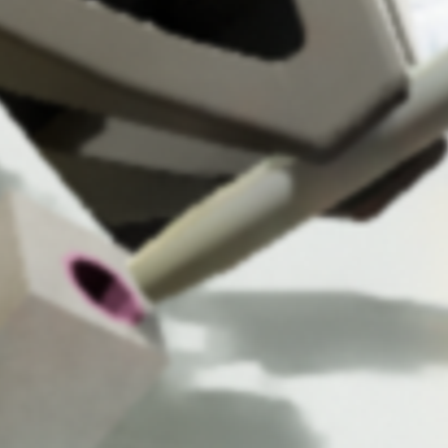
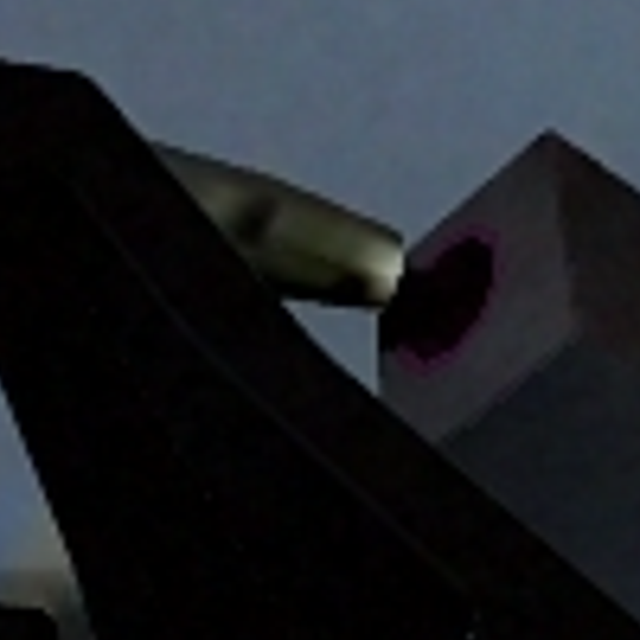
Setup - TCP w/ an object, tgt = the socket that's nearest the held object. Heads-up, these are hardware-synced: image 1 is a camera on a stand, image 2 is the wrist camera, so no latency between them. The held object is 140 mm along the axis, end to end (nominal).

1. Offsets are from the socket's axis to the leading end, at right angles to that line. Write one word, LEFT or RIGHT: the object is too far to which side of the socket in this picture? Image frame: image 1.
RIGHT
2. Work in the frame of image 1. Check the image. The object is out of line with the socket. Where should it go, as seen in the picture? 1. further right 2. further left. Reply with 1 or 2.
2
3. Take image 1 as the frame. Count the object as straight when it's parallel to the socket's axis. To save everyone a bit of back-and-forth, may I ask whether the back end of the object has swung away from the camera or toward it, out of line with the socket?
Away
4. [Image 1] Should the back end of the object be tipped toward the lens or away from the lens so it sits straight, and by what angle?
Toward the lens, 11°
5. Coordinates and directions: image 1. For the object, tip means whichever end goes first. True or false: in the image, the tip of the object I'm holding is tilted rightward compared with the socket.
False
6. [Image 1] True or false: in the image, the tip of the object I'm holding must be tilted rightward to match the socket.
True
